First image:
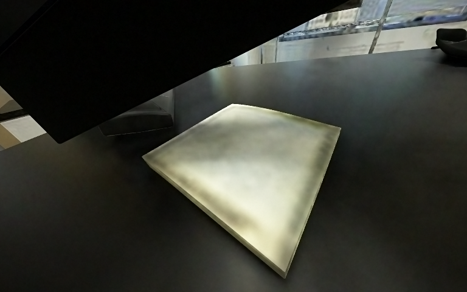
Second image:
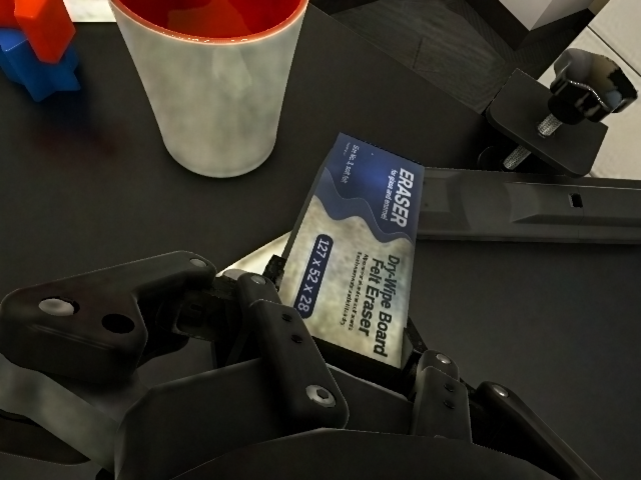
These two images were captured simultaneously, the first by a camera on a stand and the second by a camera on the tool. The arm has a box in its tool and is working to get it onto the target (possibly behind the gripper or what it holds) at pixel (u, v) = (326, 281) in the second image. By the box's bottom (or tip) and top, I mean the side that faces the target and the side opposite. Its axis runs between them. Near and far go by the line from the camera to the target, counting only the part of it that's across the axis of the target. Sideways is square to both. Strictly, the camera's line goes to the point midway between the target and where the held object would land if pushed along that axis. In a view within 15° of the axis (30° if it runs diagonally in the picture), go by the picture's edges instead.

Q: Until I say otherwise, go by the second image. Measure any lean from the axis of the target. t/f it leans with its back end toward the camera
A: false
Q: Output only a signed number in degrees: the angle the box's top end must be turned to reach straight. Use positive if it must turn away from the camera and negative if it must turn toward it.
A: -16
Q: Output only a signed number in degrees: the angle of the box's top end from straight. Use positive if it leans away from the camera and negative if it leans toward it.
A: 16
